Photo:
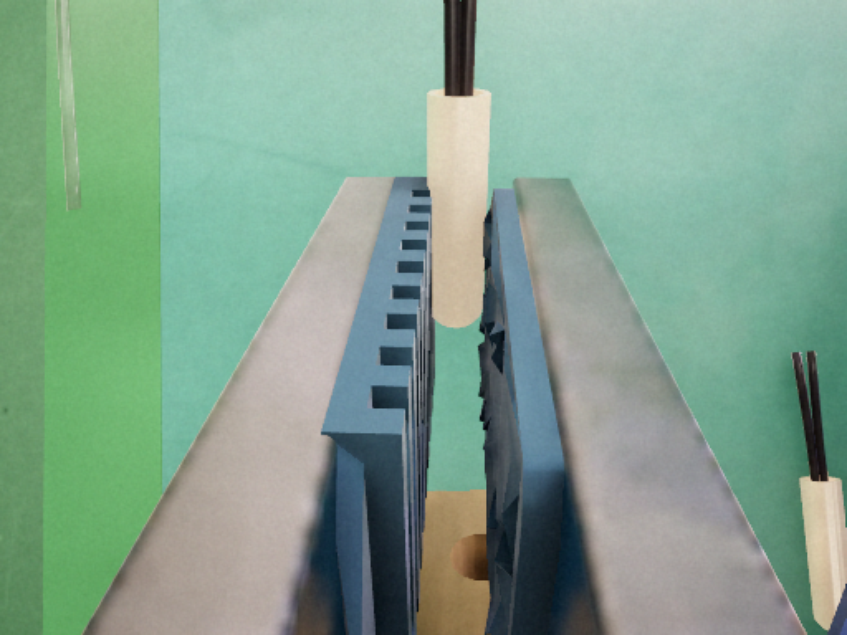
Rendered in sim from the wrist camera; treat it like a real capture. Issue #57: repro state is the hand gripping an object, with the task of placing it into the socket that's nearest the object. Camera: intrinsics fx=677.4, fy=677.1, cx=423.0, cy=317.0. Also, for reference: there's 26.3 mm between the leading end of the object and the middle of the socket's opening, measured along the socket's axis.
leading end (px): (455, 319)
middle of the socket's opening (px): (481, 556)
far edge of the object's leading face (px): (455, 308)
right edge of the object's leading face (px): (482, 319)
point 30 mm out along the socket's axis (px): (473, 308)
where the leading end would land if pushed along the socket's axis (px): (464, 519)
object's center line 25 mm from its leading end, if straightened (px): (444, 69)
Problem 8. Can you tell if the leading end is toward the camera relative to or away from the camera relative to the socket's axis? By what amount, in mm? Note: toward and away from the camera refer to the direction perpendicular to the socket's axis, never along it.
away, 6 mm
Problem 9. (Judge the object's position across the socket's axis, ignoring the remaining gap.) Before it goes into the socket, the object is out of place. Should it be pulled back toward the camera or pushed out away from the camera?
Pulled back
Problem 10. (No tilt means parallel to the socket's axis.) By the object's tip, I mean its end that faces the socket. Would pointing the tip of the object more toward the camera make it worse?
No
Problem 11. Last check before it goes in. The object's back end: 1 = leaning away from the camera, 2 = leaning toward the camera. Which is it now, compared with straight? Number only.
2
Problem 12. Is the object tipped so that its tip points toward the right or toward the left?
Its tip points toward the left.
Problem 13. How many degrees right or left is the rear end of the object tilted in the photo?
3° right.
